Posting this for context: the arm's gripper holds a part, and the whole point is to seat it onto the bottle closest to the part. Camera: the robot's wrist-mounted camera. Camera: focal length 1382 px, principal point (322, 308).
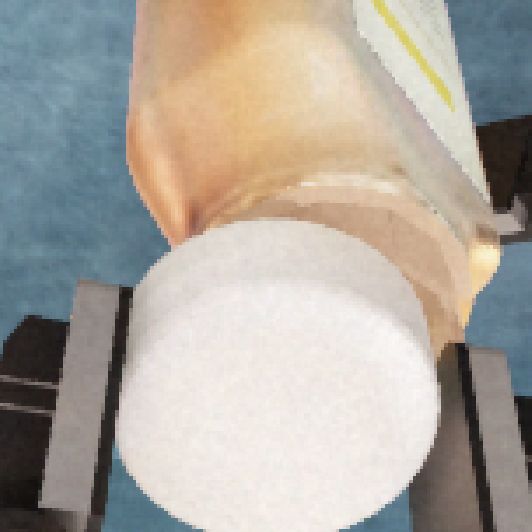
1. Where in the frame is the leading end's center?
(273, 350)

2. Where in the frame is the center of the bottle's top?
(334, 349)

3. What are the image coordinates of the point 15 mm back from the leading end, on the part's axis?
(278, 422)

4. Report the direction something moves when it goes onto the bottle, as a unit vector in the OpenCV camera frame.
[-0.05, -0.68, 0.74]

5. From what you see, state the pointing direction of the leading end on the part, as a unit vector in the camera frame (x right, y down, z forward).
[-0.07, -0.56, 0.82]

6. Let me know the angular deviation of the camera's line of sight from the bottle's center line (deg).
44 degrees

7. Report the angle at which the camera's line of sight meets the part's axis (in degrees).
36 degrees

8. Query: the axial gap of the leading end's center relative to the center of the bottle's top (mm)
4.9 mm

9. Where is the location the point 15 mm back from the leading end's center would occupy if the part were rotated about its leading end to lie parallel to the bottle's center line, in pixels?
(276, 435)

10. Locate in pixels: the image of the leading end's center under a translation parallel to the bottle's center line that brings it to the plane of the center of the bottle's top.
(272, 324)

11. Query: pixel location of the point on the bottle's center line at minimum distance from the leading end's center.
(336, 375)

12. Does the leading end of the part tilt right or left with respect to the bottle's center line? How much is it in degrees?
left, 1 degree

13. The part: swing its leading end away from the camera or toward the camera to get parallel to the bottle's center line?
toward

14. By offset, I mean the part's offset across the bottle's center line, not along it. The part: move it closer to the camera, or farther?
Farther

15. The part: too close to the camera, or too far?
Too close
